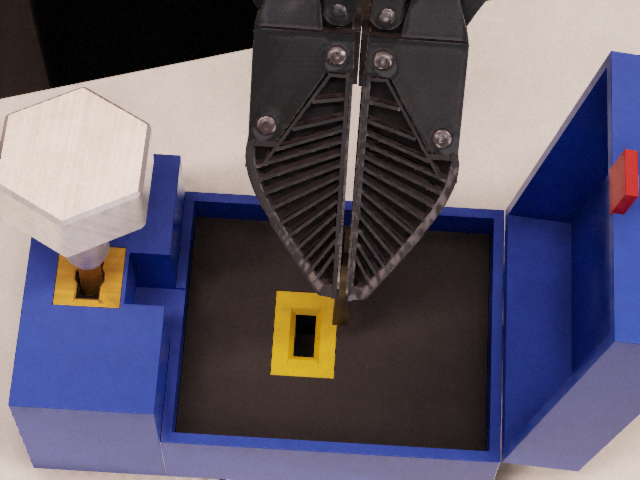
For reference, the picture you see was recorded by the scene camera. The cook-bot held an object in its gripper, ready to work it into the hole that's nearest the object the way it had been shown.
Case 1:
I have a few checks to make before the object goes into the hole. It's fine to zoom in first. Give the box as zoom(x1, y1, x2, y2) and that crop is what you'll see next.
zoom(260, 240, 440, 420)
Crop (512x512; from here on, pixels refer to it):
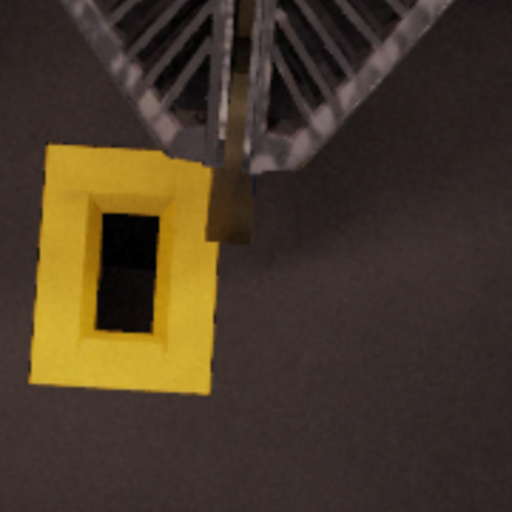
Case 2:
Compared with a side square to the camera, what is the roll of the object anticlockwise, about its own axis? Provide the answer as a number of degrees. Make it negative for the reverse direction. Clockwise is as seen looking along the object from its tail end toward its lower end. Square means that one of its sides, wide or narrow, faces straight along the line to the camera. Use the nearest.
0
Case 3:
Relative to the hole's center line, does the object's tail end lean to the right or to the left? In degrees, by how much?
1° right
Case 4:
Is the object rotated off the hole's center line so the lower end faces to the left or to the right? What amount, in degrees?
1° left
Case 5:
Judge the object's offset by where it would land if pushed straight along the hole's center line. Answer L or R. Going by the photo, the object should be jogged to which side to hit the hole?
L
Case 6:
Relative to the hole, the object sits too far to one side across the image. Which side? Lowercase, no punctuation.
right
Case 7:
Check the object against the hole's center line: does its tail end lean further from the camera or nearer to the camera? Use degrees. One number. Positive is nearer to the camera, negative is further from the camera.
-4
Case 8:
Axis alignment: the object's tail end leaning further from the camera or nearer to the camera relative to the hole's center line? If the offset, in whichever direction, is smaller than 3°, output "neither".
Further
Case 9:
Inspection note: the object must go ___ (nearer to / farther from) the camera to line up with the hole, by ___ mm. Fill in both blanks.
Nearer to, 1.1 mm
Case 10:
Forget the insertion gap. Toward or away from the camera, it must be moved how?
Toward the camera
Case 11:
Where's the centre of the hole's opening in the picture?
[127, 267]
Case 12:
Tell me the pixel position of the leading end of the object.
[232, 190]
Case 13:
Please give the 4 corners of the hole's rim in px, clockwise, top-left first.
[94, 197], [170, 202], [161, 338], [83, 333]
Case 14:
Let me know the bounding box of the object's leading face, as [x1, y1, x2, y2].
[204, 136, 259, 245]
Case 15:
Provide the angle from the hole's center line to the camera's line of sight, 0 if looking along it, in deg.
22
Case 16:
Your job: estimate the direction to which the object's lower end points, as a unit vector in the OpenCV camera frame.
[-0.03, 0.49, 0.87]
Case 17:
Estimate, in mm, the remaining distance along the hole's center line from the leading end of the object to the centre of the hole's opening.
18.2 mm
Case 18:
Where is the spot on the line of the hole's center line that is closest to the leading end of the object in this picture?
[129, 196]
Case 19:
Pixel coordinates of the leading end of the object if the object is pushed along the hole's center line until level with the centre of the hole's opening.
[227, 261]
